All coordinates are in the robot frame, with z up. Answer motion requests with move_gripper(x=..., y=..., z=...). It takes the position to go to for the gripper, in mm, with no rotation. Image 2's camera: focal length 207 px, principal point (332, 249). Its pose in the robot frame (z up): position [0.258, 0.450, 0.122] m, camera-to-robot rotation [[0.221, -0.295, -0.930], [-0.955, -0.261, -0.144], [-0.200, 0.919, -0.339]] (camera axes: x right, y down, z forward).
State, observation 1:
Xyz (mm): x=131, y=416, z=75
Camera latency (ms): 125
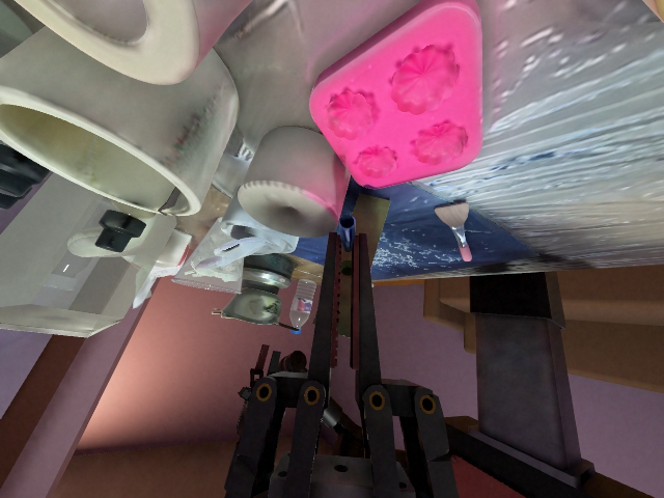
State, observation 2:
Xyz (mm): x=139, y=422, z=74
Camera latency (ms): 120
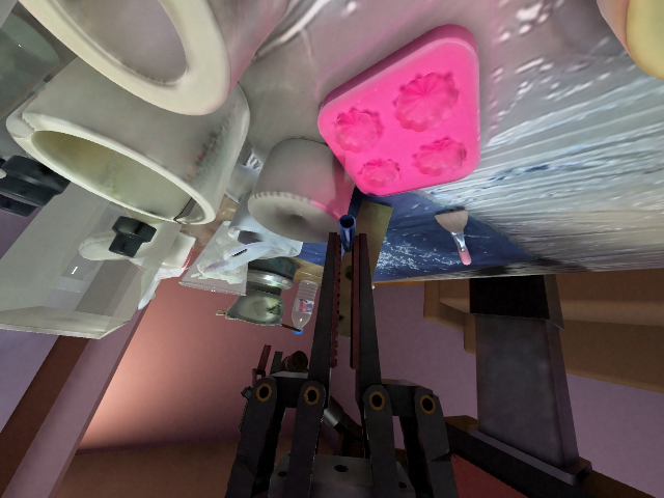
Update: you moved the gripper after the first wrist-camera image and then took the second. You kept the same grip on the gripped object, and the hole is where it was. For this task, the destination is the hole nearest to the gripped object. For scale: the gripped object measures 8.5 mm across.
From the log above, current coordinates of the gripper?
x=139, y=422, z=74
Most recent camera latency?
120 ms
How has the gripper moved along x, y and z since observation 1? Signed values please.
x=8, y=6, z=-1
